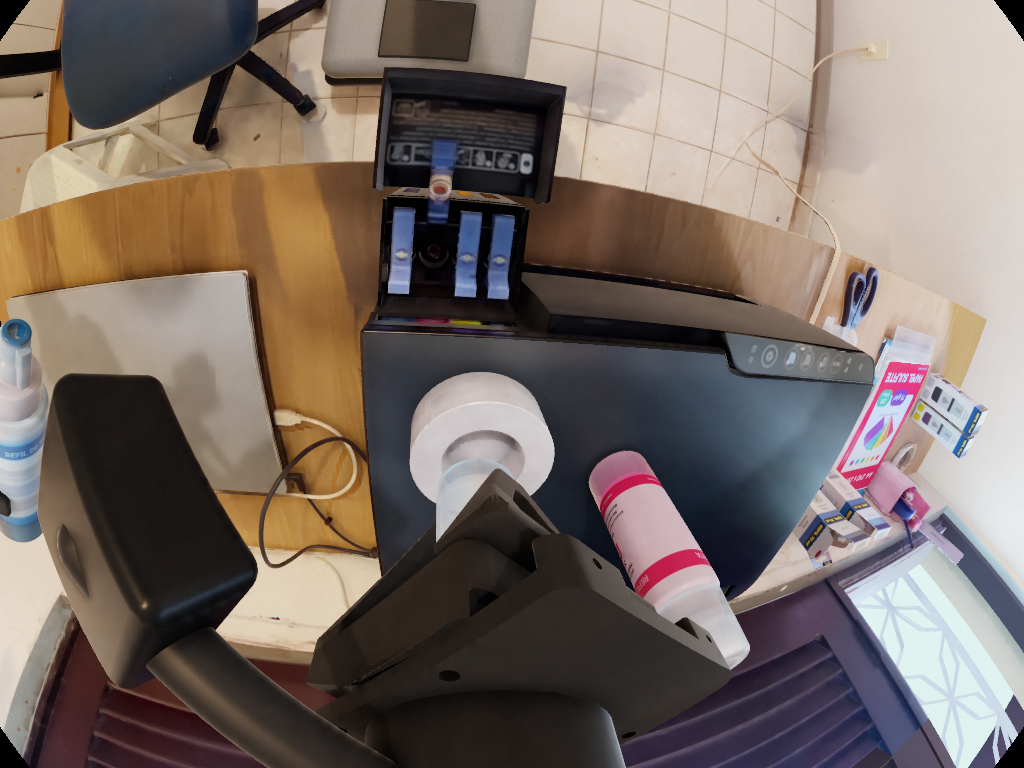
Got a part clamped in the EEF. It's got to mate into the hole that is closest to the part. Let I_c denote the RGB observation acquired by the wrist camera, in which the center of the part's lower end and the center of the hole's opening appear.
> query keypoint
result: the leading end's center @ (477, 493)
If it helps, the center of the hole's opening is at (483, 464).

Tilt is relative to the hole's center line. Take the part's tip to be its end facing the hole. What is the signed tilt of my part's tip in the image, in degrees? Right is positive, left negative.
2.7°
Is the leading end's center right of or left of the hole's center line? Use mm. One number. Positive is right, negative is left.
-5
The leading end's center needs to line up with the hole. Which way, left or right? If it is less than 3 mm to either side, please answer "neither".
Right
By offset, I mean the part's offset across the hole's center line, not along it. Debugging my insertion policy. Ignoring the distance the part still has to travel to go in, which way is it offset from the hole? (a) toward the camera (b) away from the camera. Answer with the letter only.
b
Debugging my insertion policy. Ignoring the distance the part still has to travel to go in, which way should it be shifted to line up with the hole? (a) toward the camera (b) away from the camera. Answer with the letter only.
a
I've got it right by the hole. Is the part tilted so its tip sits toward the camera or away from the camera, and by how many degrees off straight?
Tip away from the camera, 10.0°
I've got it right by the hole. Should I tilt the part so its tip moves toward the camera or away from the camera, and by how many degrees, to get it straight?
Tip toward the camera, 10.0°
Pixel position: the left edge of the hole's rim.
(441, 470)
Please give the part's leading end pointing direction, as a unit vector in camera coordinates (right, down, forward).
[-0.11, -0.34, 0.94]
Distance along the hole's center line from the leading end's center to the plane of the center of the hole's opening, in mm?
15 mm
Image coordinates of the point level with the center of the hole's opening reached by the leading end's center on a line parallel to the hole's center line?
(474, 471)
